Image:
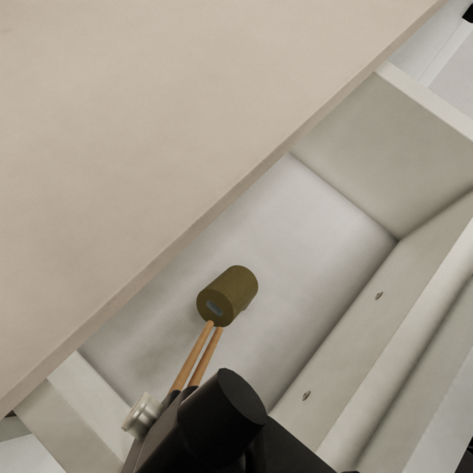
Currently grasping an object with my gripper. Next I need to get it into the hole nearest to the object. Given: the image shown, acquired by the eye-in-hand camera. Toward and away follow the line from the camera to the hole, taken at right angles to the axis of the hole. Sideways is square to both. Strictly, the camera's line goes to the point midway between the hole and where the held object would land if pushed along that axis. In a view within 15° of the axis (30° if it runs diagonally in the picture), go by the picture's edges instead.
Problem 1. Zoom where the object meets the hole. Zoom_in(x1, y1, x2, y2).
zoom_in(150, 260, 270, 380)
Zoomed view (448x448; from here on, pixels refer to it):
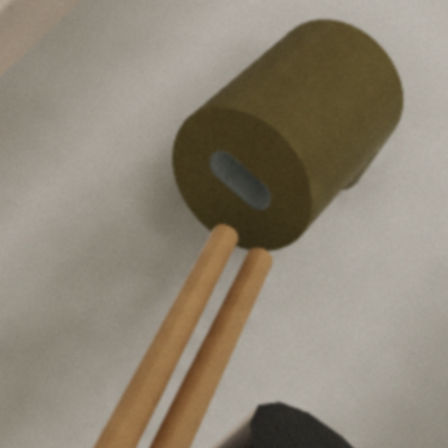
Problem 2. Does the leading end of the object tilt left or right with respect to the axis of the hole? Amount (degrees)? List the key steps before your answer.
Leading end at [244, 243]
30 mm back along its center line: [184, 364]
If it were straight, that would be at [150, 343]
The difference has a component of 39.2 px right
At about 6.42 px/mm, that's 39.2 / 6.42 = 6.1 mm
Its tail end leans asin(6.1 / 30) = 12° that way, so its leading end points left
Answer: left, 12°
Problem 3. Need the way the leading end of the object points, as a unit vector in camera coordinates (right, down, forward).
[0.27, -0.43, 0.86]
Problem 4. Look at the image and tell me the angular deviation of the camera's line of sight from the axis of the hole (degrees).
43°
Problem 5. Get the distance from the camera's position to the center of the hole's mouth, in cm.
26.3 cm
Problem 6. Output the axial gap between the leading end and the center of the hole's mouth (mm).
16.2 mm
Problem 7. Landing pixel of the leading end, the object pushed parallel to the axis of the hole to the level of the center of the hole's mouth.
[287, 197]
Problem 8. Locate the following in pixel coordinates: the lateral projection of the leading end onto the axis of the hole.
[195, 224]
